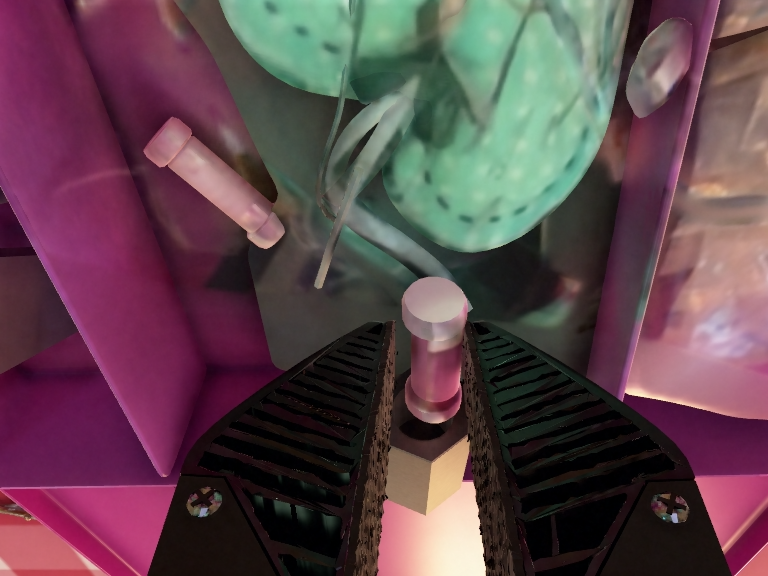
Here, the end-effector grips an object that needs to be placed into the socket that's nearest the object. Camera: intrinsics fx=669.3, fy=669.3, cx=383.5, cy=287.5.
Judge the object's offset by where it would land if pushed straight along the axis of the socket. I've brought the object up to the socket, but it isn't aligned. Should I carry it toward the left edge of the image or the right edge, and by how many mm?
The left edge, 2 mm

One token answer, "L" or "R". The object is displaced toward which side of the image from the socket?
R

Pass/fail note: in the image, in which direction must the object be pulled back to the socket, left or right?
Left

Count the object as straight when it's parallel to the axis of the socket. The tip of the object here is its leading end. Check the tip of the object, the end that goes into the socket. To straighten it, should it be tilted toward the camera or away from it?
Away from it

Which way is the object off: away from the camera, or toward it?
away

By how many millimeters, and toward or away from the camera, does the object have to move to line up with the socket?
2 mm toward the camera.
